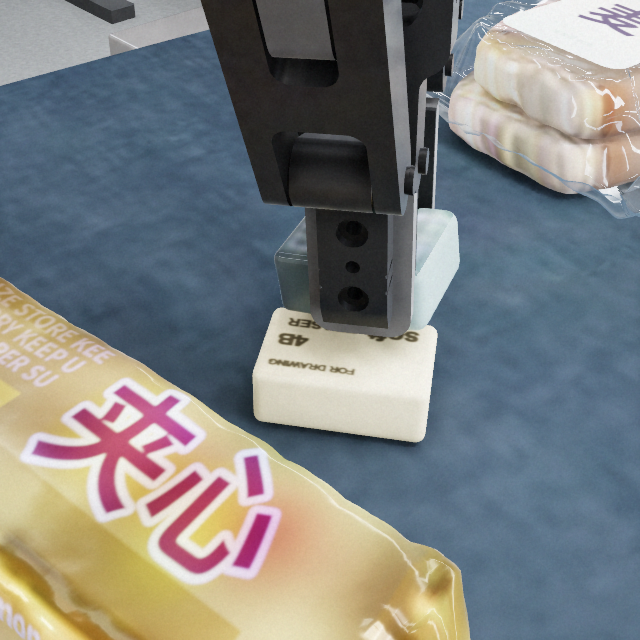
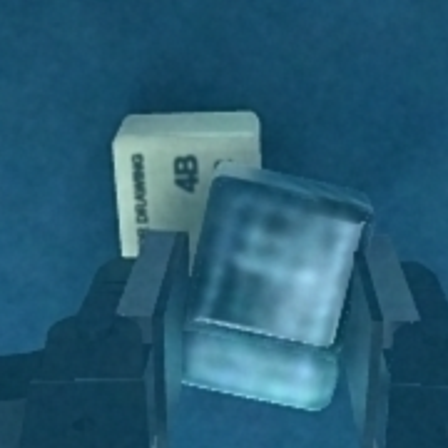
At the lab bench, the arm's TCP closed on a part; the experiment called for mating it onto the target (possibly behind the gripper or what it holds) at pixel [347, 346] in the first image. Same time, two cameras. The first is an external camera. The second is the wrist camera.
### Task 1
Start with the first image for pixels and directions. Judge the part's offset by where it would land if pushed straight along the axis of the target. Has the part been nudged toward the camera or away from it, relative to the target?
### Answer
Away from it
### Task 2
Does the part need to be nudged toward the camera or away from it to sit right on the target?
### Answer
Toward it
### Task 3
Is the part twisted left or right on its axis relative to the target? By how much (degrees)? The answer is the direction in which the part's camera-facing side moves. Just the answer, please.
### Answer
14° left
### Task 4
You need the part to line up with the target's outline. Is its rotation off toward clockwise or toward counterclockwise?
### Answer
It's off toward clockwise.
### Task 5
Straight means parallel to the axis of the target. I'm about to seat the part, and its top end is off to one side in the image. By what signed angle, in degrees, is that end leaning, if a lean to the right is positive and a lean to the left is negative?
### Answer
-9°
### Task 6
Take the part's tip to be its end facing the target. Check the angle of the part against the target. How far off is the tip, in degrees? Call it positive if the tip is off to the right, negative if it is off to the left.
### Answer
+9°
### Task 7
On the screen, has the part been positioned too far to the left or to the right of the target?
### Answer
It has been positioned too far to the right.
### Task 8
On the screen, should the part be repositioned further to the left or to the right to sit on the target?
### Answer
It should be repositioned further to the left.
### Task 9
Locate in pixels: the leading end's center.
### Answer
(371, 290)
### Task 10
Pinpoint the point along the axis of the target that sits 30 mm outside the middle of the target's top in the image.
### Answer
(353, 237)
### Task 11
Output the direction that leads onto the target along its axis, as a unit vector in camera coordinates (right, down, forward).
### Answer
[-0.02, 0.78, 0.62]
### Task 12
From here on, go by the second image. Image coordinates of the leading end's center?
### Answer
(271, 270)
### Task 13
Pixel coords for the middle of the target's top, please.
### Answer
(190, 241)
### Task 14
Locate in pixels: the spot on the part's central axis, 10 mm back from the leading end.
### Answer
(271, 288)
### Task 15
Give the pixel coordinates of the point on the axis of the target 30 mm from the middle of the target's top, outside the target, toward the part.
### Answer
(176, 320)
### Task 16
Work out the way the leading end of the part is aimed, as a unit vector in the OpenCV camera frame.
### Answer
[0.01, -0.18, 0.98]
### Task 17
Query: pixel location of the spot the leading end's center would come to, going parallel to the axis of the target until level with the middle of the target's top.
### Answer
(270, 256)
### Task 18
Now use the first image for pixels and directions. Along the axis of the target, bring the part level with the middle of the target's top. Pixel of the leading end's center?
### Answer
(370, 310)
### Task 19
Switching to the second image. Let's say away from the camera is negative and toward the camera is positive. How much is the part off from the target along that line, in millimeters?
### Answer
-2 mm
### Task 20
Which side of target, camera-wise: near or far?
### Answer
Far.
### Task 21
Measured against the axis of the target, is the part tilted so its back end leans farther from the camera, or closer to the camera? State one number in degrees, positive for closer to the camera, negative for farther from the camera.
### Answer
9
